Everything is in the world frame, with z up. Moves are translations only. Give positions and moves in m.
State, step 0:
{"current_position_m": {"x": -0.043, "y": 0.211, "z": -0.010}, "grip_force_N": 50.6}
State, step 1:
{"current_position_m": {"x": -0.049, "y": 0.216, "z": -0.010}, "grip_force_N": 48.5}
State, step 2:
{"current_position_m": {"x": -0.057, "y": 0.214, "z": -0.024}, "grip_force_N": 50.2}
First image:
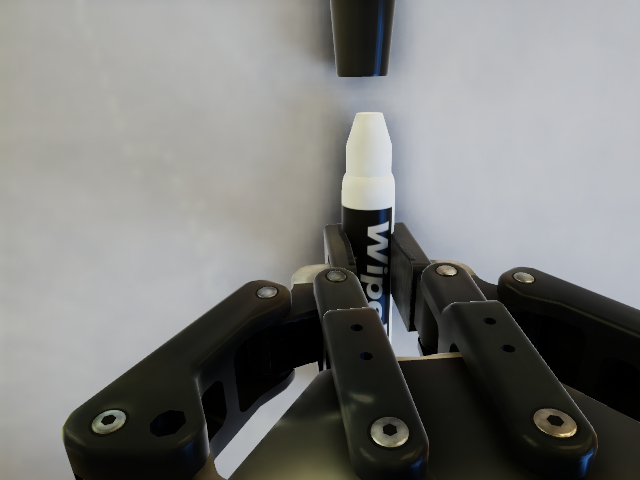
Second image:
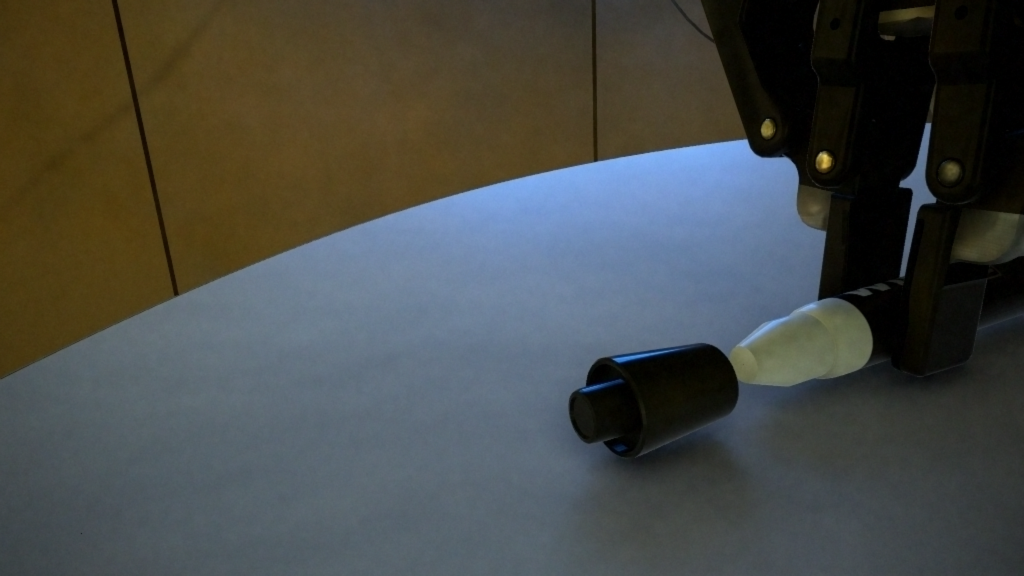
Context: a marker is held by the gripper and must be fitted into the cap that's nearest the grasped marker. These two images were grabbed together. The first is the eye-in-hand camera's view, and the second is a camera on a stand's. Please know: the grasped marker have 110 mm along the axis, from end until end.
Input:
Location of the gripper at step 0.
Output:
{"x": -0.043, "y": 0.211, "z": -0.010}
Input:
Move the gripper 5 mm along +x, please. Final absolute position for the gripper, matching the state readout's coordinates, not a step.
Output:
{"x": -0.052, "y": 0.214, "z": -0.024}
